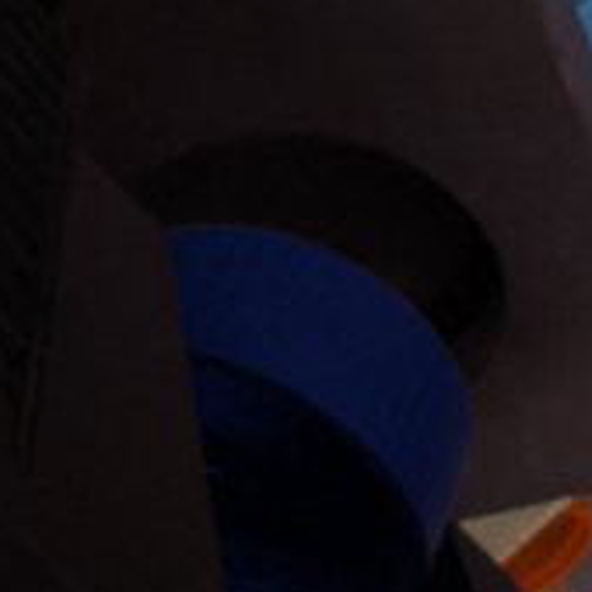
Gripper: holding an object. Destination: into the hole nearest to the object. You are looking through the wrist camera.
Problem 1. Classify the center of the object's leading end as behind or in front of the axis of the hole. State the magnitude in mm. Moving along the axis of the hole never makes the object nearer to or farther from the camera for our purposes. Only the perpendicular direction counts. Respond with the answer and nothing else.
2.1 mm in front
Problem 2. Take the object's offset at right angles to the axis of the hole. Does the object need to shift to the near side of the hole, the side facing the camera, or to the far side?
far
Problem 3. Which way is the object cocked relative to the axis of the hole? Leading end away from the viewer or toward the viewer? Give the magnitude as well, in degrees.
7° toward
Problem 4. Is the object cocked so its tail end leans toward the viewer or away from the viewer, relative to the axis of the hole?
Away
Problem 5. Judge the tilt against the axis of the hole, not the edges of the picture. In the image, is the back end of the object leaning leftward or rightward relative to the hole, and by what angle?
Leftward, 14°
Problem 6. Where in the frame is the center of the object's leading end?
(283, 367)
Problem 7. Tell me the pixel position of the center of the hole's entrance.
(296, 300)
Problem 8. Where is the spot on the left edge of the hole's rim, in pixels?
(90, 270)
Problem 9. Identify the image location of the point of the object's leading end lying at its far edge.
(271, 491)
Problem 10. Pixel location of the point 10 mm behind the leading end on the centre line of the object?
(235, 464)
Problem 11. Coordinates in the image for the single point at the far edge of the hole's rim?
(275, 446)
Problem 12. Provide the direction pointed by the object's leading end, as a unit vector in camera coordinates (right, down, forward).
[0.34, -0.61, 0.71]
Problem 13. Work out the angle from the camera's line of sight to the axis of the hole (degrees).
41
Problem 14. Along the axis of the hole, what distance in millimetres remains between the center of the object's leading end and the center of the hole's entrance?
10.3 mm
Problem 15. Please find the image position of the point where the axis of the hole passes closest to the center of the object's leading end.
(284, 387)
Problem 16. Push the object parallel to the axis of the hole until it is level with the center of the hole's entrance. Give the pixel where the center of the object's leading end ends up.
(296, 280)
